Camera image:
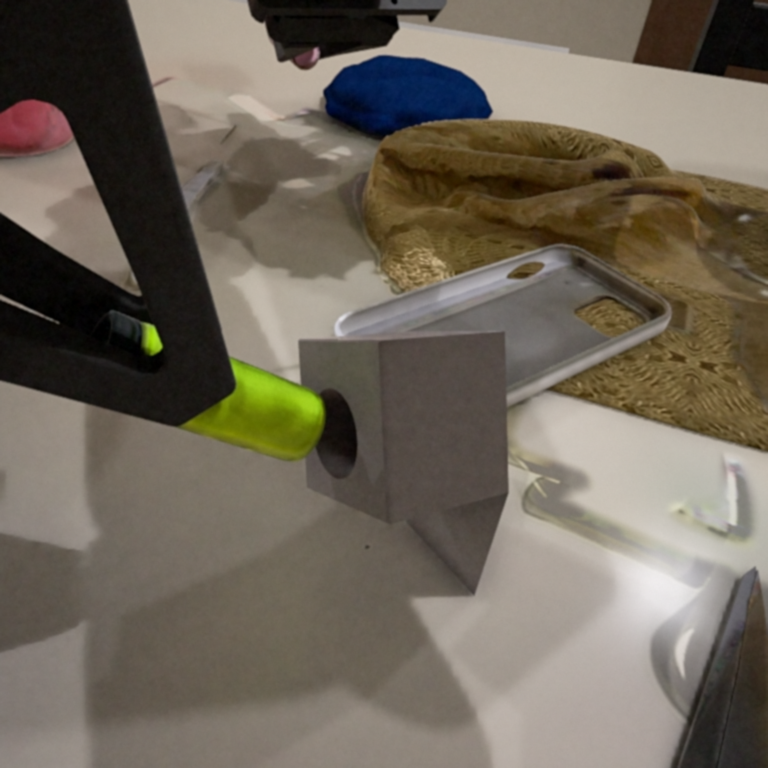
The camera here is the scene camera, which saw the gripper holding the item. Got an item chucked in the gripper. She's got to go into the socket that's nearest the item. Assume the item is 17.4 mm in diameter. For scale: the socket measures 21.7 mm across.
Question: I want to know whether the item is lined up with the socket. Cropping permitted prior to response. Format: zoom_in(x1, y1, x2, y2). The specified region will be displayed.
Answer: zoom_in(170, 340, 400, 570)
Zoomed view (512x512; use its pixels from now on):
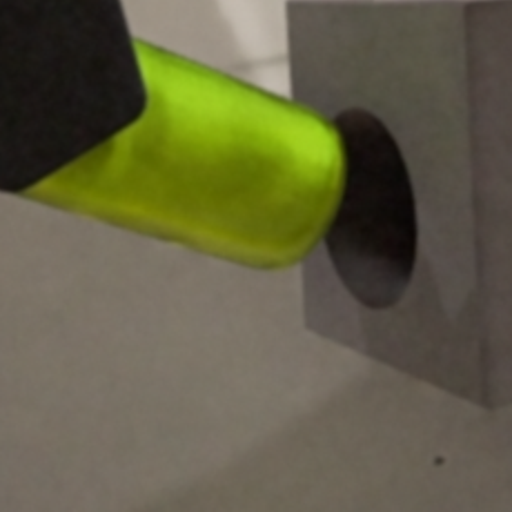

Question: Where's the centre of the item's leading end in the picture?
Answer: (300, 194)

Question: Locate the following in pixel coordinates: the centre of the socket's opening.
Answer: (364, 208)

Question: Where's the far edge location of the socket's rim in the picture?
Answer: (318, 215)

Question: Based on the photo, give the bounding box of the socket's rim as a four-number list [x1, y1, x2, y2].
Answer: [316, 106, 417, 309]

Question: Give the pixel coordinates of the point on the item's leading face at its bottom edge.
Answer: (284, 274)

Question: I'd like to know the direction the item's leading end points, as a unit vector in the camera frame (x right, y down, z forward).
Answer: [0.74, 0.33, 0.59]

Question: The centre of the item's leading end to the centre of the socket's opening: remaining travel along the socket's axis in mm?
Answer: 7.4 mm

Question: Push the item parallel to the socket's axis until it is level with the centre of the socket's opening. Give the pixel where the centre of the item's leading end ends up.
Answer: (363, 184)

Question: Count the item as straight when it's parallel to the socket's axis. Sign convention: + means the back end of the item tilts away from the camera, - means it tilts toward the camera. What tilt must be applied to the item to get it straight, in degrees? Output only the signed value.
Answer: +9

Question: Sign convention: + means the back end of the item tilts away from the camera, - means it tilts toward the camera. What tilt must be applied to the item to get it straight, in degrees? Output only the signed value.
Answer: +9

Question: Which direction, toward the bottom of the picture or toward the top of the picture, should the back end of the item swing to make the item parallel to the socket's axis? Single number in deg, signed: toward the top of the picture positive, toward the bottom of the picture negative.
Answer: -24

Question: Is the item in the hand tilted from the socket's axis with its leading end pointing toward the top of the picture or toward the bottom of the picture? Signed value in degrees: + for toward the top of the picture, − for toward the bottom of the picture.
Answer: -24

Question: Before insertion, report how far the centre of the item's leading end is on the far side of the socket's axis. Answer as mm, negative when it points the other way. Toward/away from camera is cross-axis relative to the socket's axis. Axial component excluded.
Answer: -0.6
